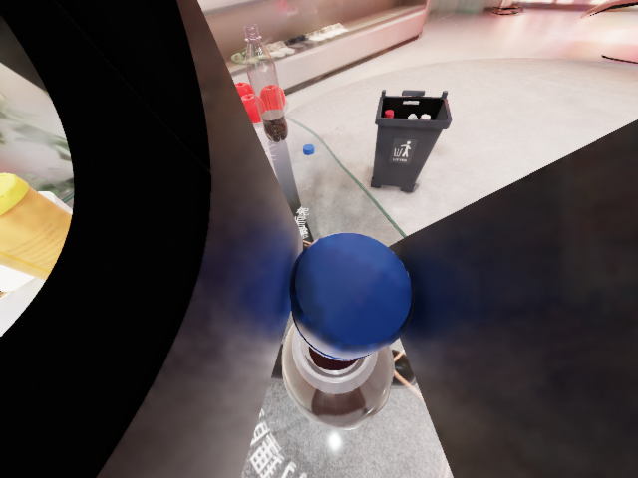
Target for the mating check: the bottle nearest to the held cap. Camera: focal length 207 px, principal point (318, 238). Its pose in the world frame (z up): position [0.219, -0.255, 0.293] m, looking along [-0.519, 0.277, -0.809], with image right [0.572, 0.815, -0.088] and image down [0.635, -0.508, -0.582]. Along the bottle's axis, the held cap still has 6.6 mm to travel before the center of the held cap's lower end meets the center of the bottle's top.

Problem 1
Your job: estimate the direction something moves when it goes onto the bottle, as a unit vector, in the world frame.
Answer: [0.00, 0.00, -1.00]
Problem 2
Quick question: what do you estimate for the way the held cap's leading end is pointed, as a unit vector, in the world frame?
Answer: [-0.12, -0.08, -0.99]
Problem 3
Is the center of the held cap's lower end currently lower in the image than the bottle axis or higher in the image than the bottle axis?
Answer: higher
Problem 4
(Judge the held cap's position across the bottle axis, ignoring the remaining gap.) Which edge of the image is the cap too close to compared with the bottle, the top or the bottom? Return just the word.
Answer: top
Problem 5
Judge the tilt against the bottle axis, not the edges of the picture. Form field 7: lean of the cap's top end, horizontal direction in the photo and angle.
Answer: Right, 8°
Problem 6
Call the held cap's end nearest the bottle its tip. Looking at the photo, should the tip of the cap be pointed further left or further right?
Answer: It should be pointed further right.
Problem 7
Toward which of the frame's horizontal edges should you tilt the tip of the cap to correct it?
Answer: Toward the bottom edge
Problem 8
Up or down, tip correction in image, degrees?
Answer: Down 3°
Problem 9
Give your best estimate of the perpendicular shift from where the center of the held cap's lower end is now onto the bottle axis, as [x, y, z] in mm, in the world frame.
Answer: [3.5, -6.5, 0.0]
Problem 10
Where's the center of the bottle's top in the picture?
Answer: (332, 331)
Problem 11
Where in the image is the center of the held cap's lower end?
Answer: (341, 303)
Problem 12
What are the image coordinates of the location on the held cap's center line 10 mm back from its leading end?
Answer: (346, 293)
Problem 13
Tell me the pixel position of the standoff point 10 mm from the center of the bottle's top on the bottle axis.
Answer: (331, 323)
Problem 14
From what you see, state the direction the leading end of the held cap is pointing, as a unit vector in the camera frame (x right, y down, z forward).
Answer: [-0.05, 0.54, 0.84]
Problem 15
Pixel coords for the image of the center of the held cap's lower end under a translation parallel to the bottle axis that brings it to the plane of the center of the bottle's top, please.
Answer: (341, 309)
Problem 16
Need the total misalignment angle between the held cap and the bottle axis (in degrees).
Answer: 8
